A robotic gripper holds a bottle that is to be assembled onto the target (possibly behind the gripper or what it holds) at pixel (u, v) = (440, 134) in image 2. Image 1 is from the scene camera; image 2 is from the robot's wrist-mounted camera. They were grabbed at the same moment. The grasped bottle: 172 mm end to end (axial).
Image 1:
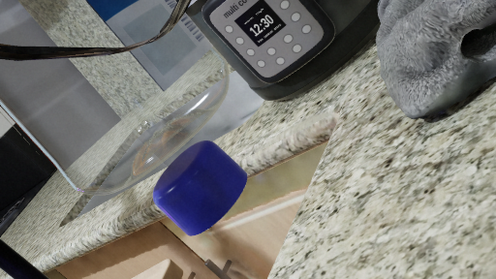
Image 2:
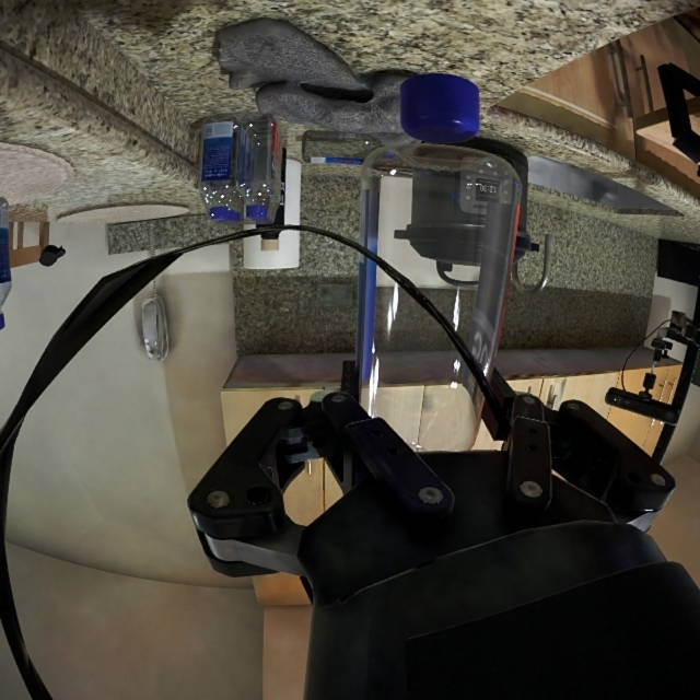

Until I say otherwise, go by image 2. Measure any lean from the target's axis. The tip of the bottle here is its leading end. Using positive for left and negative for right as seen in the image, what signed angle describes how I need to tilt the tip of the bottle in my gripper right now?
1.8°
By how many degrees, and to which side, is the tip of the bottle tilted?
1.8° to the right
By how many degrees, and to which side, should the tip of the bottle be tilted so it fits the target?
1.8° to the left
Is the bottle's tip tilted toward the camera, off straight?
Yes.
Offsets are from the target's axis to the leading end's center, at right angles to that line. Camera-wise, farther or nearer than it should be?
Farther
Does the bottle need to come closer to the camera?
Yes.
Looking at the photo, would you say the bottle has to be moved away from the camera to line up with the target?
No
